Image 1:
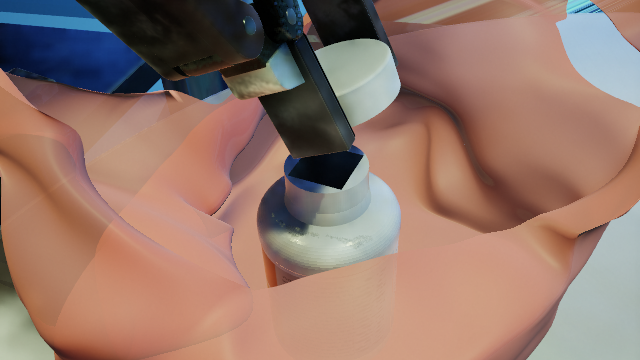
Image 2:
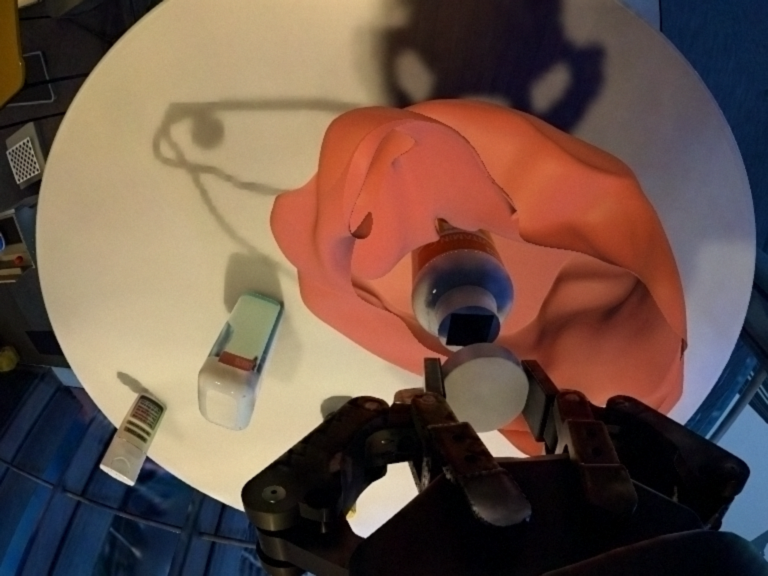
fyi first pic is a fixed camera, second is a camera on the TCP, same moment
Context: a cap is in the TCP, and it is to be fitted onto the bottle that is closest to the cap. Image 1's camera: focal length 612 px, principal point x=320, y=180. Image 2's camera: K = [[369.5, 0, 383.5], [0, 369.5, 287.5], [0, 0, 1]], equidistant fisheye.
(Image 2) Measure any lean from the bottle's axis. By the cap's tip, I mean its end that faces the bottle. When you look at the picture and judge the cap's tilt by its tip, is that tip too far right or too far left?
The tip is too far left.
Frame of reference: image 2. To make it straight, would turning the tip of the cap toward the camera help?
Yes
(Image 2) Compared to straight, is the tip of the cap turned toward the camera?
No
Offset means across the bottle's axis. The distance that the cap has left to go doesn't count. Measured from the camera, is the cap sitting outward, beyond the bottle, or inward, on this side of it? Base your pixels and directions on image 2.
Outward
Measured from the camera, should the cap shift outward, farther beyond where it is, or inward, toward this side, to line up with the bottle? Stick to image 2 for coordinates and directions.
Inward
